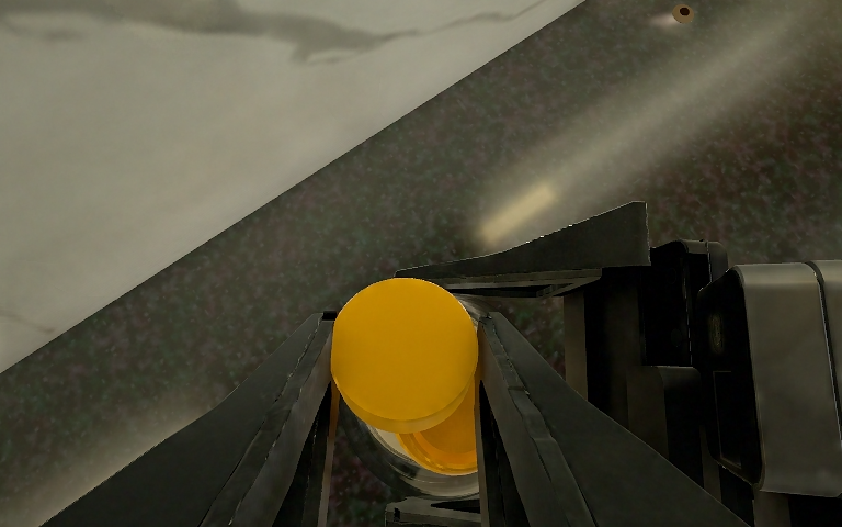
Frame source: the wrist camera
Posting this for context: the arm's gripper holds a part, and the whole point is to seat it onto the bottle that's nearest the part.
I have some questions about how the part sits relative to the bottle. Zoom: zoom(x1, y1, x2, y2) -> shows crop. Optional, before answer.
zoom(210, 177, 560, 527)
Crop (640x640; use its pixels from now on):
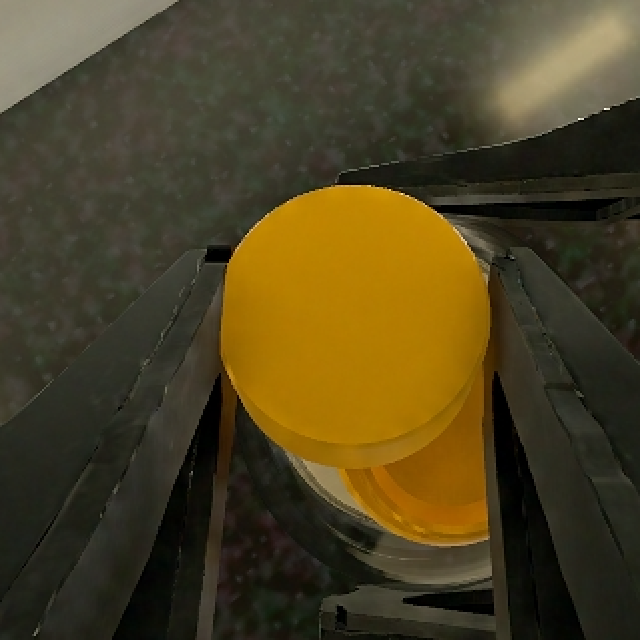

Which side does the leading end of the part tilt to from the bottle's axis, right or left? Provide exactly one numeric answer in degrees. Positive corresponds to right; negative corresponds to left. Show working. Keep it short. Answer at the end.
Leading end at (354, 338)
10 mm back along its center line: (353, 312)
If it were straight, that would be at (352, 337)
The difference has a component of 0.6 px right
At about 9.49 px/mm, that's 0.6 / 9.49 = 0.1 mm
Its tail end leans asin(0.1 / 10) = 1° that way, so its leading end points left
Final answer: -1

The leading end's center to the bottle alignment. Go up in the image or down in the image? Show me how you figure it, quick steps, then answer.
Leading end at (354, 338), bottle at (454, 428)
Gap along the axis ≈ 5.4 mm
Pushed straight on, it lands at (355, 338)
Its miss has a component of 89.8 px up in the image
Scale that way ≈ 8.54 px/mm
Offset = 89.8 / 8.54 = 10.5 mm
Final answer: down

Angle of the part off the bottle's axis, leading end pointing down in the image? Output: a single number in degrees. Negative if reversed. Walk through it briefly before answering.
Leading end at (354, 338)
10 mm back along its center line: (353, 312)
If it were straight, that would be at (352, 337)
The difference has a component of 24.4 px up in the image
At about 9.64 px/mm, that's 24.4 / 9.64 = 2.5 mm
Its tail end leans asin(2.5 / 10) = 14° that way, so its leading end points down in the image
Final answer: 14

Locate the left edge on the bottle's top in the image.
(349, 428)

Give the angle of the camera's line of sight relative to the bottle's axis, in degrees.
7

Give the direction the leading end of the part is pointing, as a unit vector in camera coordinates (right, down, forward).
[-0.02, 0.45, 0.89]

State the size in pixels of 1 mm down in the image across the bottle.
8.7
